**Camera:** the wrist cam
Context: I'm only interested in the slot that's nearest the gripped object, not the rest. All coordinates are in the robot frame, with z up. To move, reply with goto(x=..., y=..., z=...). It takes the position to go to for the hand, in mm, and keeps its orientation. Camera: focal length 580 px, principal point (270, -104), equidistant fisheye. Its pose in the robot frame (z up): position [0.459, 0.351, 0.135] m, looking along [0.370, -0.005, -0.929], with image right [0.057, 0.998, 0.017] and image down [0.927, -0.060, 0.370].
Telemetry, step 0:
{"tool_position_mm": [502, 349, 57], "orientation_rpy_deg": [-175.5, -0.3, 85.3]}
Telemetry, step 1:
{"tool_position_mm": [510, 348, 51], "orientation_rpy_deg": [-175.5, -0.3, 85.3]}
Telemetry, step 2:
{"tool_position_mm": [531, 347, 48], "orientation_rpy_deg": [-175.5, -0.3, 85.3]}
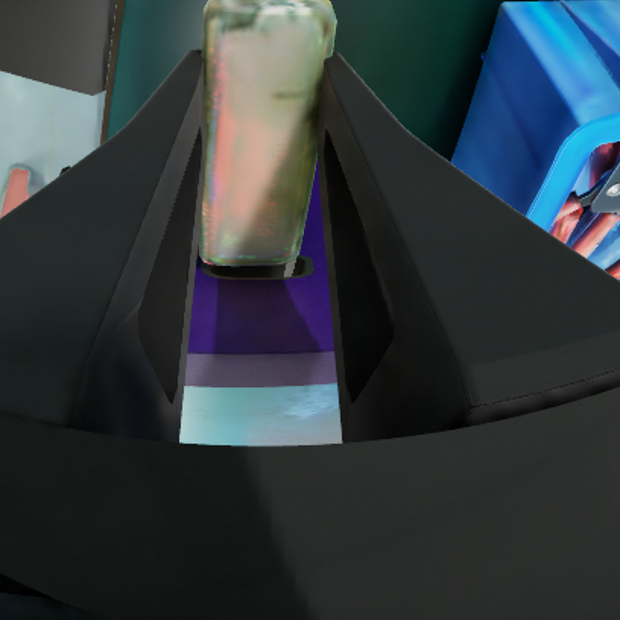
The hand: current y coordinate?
347 mm
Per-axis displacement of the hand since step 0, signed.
[29, -2, -9]
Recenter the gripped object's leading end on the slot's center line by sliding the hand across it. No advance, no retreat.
goto(x=531, y=350, z=47)
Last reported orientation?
[-175.5, -0.3, 85.3]
